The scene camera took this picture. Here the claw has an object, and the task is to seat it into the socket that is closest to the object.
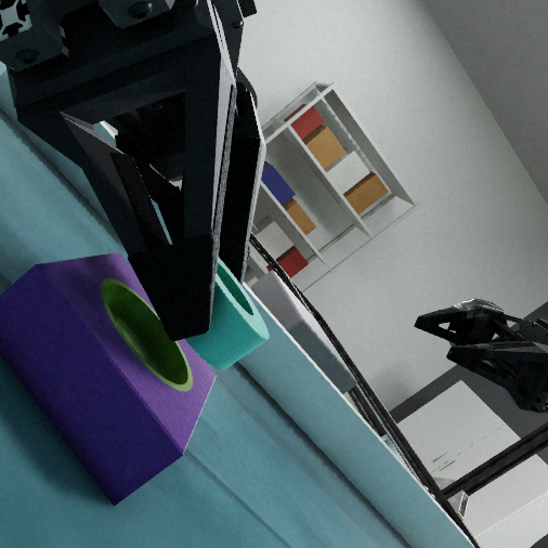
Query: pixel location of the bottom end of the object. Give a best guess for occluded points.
(188, 318)
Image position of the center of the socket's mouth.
(148, 332)
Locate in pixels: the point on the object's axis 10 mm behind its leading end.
(211, 301)
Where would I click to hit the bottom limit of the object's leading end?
(225, 368)
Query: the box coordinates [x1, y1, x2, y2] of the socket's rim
[106, 283, 188, 384]
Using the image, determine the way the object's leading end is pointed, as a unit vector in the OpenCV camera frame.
[-0.78, 0.59, 0.19]
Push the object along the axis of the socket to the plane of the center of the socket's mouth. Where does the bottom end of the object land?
(155, 344)
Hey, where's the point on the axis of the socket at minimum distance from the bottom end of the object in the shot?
(180, 306)
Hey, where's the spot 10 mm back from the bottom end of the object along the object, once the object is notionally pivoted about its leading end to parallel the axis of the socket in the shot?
(210, 300)
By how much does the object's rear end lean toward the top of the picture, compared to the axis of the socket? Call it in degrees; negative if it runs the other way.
-2
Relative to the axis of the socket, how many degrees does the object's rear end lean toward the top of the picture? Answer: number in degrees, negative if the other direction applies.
-2
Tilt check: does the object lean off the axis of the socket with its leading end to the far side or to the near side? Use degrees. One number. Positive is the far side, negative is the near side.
1
